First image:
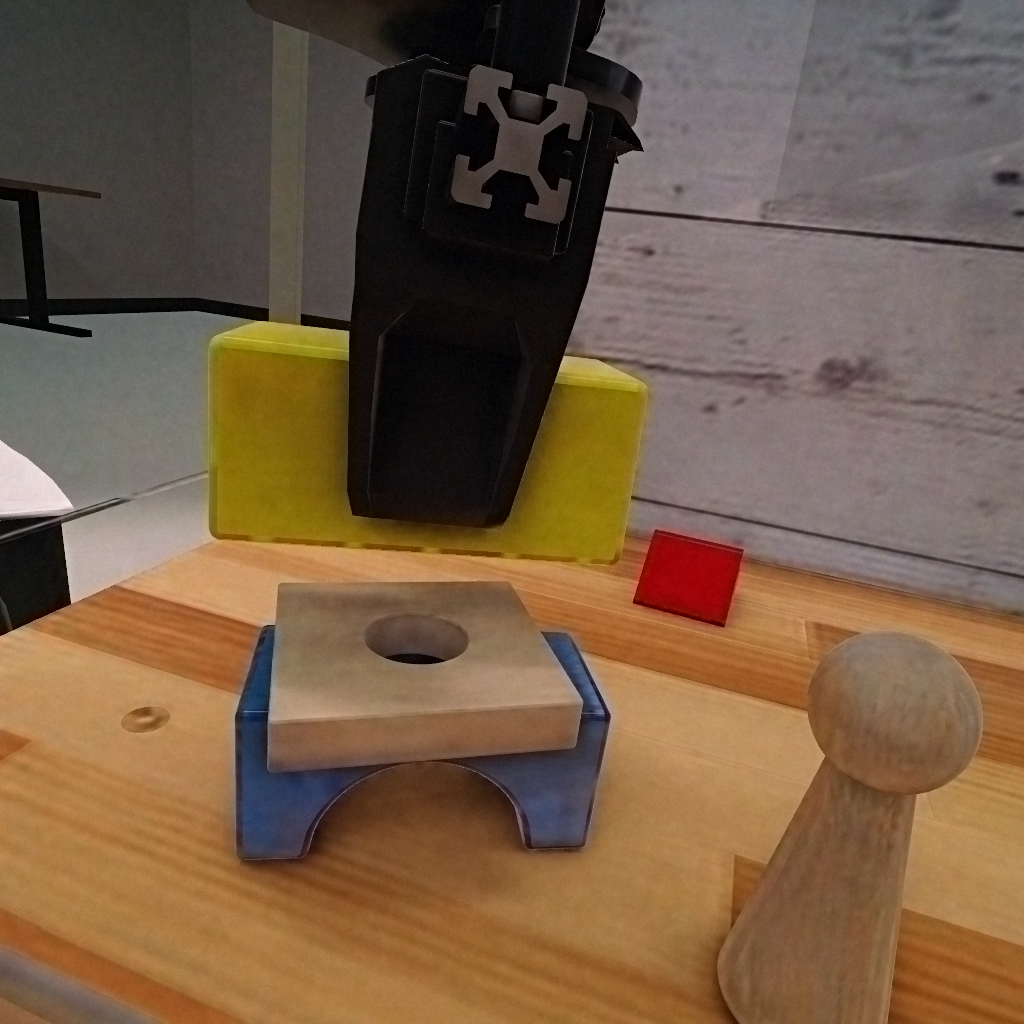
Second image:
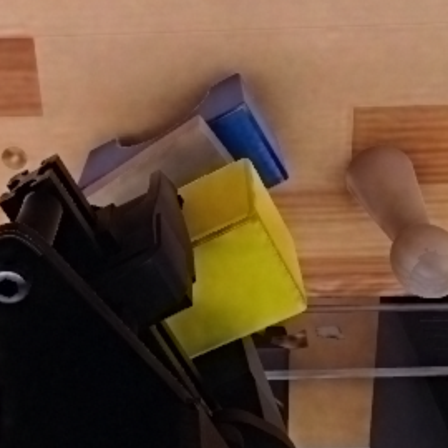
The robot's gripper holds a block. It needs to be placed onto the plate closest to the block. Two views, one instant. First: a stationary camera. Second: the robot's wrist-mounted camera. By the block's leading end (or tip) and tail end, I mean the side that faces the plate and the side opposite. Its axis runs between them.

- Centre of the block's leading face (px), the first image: (422, 525)
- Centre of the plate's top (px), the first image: (414, 635)
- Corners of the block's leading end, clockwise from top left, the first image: (247, 486), (581, 512), (622, 570), (206, 542)
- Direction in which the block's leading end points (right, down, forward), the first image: [-0.12, 0.95, 0.30]
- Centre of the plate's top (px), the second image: (179, 219)
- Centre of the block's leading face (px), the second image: (169, 244)
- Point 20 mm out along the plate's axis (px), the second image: (177, 260)
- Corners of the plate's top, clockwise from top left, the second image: (74, 206), (198, 123), (283, 232), (162, 305)
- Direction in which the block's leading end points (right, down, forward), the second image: [0.02, -0.30, 0.95]
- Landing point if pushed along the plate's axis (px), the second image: (172, 208)
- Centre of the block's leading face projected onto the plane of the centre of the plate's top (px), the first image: (414, 623)

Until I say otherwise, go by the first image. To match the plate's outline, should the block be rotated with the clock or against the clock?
against

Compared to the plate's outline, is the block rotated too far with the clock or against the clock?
with

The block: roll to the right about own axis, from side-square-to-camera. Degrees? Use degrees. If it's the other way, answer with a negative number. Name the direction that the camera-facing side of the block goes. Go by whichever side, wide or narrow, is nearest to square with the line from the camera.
3

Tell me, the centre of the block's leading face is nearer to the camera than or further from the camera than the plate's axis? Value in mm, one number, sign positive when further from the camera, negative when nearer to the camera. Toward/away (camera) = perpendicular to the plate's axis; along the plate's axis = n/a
4

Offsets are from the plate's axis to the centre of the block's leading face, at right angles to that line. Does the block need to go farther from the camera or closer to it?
Closer to the camera, by 4 mm.

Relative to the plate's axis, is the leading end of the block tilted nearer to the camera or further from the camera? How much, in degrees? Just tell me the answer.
Nearer, 1 degree

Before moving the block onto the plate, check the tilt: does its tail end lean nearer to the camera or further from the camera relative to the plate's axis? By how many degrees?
Further, 1 degree

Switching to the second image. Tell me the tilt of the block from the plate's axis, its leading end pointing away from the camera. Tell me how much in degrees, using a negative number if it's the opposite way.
1
